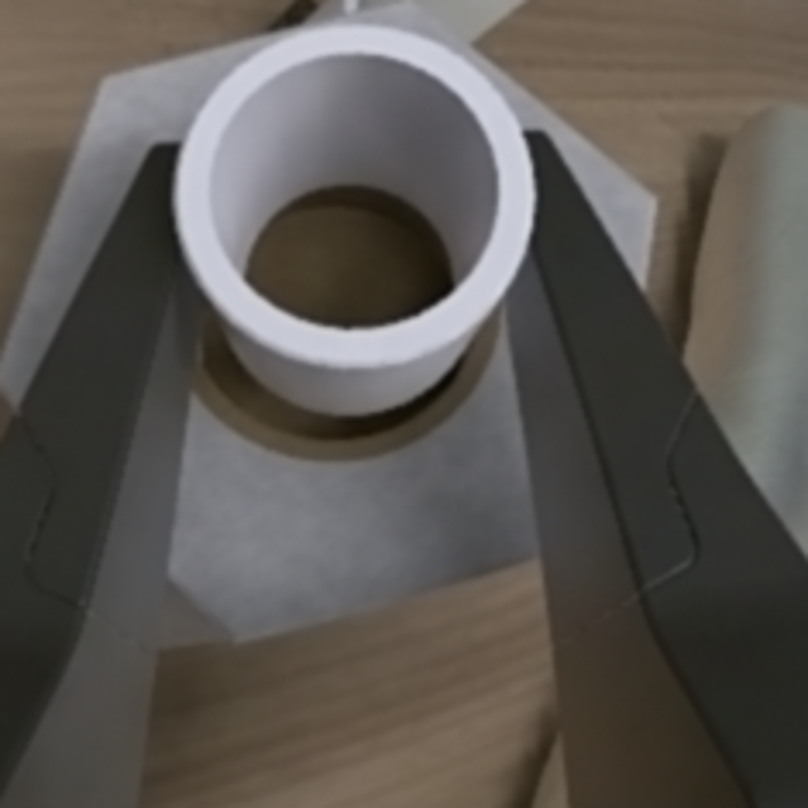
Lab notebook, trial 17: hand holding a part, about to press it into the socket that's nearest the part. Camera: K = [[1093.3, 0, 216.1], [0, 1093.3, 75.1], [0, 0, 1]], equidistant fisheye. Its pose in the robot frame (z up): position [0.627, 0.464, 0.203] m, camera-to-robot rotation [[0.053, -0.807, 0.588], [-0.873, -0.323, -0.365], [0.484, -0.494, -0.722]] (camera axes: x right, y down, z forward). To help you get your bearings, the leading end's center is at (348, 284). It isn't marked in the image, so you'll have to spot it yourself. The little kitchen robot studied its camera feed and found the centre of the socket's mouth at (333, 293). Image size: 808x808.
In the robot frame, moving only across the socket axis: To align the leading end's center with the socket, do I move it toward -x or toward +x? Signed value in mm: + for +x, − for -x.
-0.4

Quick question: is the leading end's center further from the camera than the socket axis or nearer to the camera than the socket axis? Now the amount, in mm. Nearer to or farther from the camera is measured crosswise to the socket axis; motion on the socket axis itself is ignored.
0.5 mm further

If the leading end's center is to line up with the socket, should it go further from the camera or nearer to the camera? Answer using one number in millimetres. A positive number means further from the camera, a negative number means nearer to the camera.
-0.5

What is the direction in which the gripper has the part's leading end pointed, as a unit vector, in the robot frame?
[0.21, -0.55, -0.81]

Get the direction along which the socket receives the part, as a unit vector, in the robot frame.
[0.15, -0.55, -0.82]

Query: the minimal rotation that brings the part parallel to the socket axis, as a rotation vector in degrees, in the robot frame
[0, 3, -2]

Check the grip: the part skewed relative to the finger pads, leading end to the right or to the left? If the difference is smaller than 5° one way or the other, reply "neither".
neither

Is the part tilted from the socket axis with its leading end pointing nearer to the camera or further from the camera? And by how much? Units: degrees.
4.0° further

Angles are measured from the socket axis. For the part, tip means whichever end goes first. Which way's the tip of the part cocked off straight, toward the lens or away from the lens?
Away

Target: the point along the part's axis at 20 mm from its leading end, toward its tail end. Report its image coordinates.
(351, 244)

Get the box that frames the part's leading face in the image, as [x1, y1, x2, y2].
[217, 160, 479, 415]

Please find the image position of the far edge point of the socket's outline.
(338, 157)

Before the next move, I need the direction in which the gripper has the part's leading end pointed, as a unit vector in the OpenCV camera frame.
[0.10, 0.40, 0.91]

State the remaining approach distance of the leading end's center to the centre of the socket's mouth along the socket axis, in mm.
2.8 mm

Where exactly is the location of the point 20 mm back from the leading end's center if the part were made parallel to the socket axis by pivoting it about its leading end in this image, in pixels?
(351, 231)

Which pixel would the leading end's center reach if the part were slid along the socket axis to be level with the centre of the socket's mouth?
(348, 290)

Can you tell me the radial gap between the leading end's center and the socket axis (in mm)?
1.9

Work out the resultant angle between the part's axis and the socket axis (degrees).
4.0
